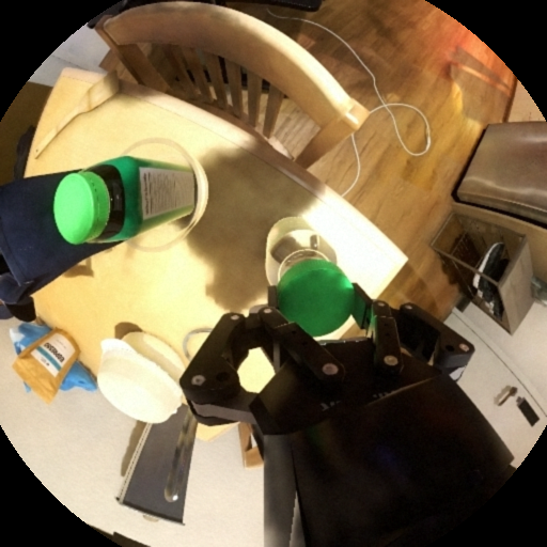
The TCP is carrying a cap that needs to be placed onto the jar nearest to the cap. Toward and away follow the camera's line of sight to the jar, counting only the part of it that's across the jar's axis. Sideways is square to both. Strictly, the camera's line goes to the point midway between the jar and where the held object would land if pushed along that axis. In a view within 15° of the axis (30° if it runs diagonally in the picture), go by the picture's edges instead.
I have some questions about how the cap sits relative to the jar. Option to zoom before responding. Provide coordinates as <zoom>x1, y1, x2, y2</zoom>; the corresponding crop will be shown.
<zoom>250, 210, 380, 340</zoom>
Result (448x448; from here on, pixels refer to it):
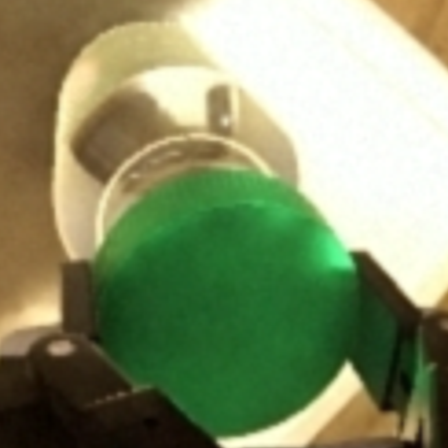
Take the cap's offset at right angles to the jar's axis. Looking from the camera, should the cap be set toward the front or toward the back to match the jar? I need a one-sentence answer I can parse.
It should be set toward the back.
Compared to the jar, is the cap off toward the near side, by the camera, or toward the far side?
Toward the near side, 3 mm.
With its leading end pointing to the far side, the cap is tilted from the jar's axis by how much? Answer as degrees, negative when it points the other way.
-1
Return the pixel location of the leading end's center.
[217, 293]
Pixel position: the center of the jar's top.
[194, 233]
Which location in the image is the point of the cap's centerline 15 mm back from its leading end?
[231, 328]
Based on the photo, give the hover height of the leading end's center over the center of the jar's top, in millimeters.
40 mm
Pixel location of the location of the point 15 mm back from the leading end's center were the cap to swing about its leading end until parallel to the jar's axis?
[229, 327]
